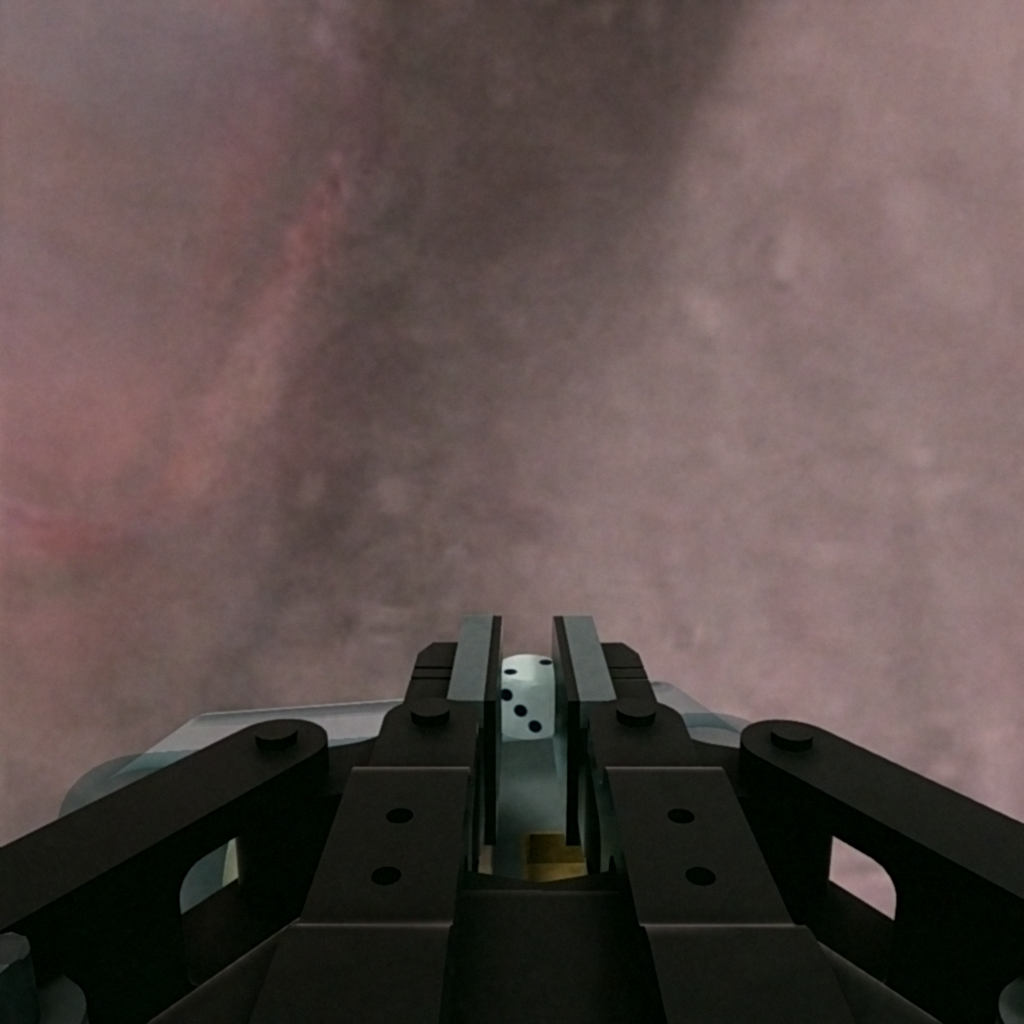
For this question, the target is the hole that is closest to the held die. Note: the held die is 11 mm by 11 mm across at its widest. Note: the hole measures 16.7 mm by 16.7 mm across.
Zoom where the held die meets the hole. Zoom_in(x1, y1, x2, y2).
zoom_in(360, 570, 670, 880)
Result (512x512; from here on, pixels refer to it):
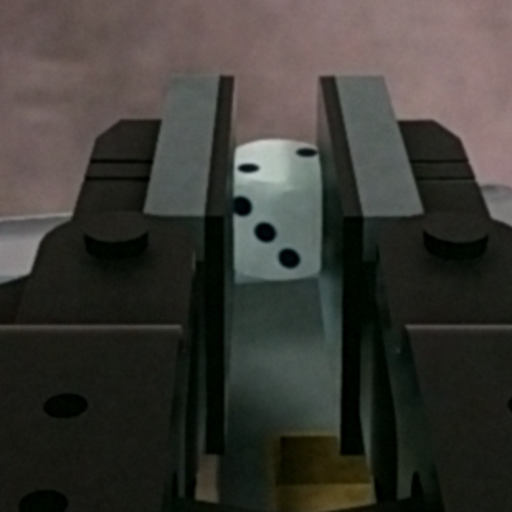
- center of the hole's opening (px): x=350, y=482
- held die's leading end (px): x=277, y=255
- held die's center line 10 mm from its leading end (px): x=277, y=168
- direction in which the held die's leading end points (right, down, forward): [0.00, 0.96, 0.27]
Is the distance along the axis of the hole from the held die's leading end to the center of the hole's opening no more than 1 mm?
no
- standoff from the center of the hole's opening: 28 mm
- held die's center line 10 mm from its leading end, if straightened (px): x=278, y=169
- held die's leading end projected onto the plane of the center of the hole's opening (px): x=274, y=480
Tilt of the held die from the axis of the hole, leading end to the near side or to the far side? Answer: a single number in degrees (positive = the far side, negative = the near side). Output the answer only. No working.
0
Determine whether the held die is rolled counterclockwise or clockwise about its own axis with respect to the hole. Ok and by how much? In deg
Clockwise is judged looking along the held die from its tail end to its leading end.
clockwise, 16 degrees
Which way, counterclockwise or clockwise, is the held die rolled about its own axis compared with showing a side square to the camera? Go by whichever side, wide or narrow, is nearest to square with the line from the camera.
clockwise
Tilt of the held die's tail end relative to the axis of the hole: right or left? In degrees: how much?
left, 1 degree
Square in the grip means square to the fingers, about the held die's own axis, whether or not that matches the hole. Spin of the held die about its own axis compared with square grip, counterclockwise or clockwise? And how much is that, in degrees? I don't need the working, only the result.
clockwise, 14 degrees
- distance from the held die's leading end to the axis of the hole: 8 mm
